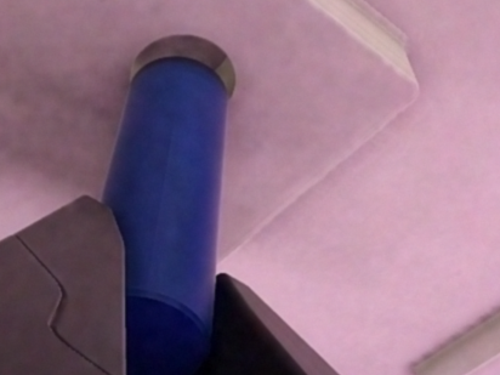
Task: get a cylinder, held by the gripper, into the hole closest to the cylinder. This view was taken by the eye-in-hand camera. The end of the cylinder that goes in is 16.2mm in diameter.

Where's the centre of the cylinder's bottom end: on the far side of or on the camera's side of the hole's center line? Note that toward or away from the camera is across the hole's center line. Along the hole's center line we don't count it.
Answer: far side
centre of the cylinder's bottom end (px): [178, 97]
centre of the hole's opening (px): [182, 81]
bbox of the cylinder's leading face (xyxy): [128, 54, 228, 138]
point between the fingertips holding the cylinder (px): [159, 265]
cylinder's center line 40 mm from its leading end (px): [149, 280]
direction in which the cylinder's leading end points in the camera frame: [0.12, -0.55, 0.82]
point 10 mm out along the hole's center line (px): [181, 116]
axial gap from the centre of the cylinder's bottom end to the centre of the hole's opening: 2.3 mm
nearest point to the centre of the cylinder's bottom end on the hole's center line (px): [182, 88]
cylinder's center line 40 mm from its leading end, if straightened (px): [173, 280]
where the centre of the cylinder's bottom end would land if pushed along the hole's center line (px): [178, 90]
